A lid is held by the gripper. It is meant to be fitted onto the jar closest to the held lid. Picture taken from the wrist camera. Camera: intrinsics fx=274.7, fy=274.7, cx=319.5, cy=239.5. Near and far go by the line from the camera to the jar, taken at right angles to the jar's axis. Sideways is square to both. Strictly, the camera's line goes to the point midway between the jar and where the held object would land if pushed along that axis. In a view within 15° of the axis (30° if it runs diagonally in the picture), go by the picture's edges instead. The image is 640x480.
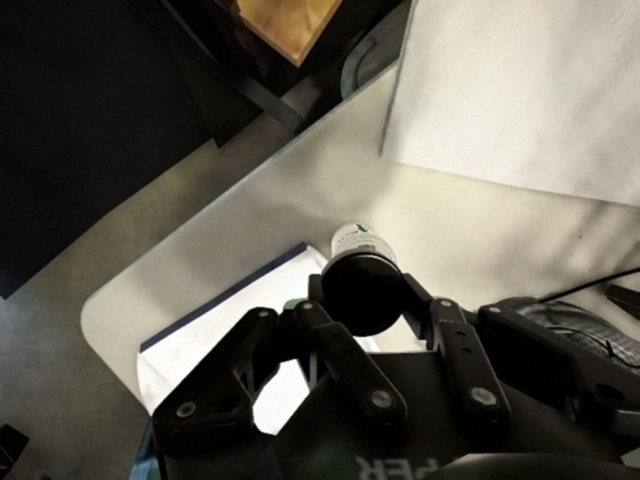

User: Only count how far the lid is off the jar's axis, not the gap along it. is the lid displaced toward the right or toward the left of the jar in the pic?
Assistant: toward the left
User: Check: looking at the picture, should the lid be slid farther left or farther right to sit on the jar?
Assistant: Farther right
